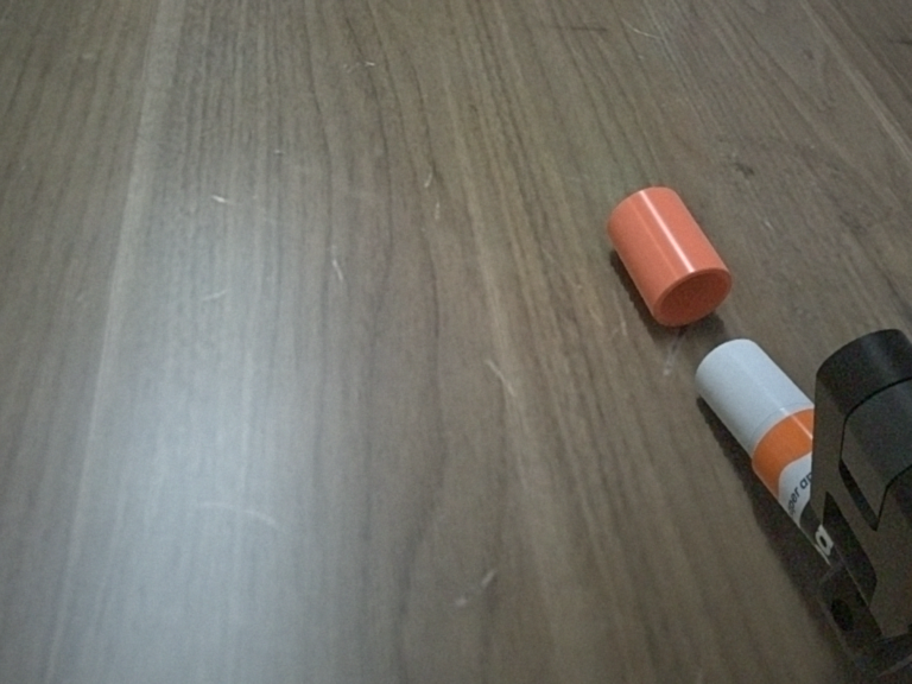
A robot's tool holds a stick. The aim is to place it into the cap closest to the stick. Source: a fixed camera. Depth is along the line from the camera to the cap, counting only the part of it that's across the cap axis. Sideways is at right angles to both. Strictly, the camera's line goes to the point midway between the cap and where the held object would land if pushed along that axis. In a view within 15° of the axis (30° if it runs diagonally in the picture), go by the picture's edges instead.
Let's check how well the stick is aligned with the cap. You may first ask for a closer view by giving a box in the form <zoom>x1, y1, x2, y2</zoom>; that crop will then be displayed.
<zoom>560, 260, 910, 610</zoom>
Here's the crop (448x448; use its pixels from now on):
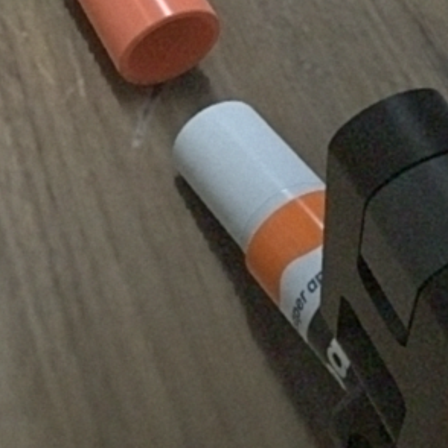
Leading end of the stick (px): (214, 138)
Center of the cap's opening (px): (170, 48)
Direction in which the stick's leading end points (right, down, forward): [-0.30, -0.58, 0.76]
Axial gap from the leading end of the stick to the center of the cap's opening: 23.5 mm
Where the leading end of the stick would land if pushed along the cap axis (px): (166, 60)
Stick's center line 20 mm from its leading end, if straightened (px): (259, 212)
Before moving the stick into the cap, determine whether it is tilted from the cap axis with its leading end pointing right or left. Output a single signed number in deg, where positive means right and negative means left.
-8
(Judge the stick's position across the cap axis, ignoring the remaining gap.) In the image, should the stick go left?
No
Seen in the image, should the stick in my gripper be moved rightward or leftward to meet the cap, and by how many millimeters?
Rightward, 2.2 mm
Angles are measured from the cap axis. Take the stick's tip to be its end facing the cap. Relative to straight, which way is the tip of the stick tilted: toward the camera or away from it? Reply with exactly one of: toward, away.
away
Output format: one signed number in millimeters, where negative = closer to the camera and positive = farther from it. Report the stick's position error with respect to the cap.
3.3
